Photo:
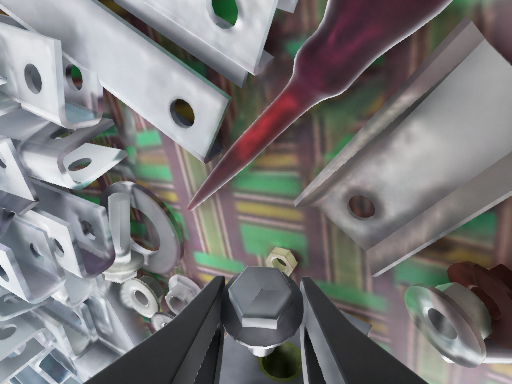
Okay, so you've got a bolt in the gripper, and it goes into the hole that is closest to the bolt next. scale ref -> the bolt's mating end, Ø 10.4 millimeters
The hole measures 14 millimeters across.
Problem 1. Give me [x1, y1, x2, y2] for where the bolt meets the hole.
[170, 204, 350, 384]
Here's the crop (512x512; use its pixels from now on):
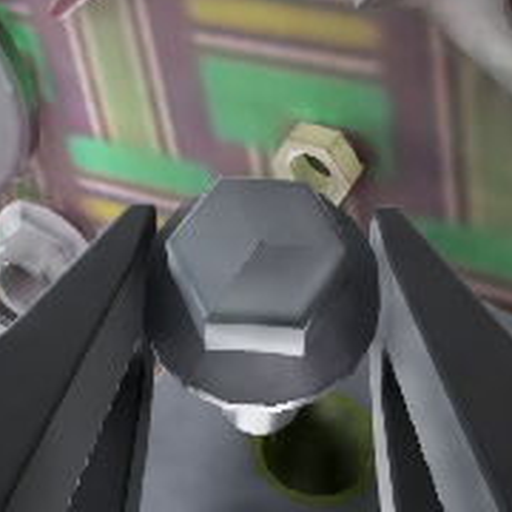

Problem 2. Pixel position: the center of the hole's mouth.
(315,444)

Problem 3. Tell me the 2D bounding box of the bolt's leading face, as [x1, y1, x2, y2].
[218, 353, 302, 437]

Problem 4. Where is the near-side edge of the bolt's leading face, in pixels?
(258,438)

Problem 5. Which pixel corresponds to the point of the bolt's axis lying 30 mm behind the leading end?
(259,273)

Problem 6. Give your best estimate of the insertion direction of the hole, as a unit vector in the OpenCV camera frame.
[0.00, 0.87, 0.49]

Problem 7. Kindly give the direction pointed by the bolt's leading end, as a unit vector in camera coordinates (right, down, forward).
[0.01, 0.71, 0.71]

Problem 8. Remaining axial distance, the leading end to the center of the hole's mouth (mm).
9.2 mm

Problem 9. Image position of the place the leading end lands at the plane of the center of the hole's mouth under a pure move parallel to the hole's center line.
(260,442)

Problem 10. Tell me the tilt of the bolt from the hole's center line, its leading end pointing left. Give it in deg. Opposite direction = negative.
0

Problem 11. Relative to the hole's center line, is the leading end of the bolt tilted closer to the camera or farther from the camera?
Farther
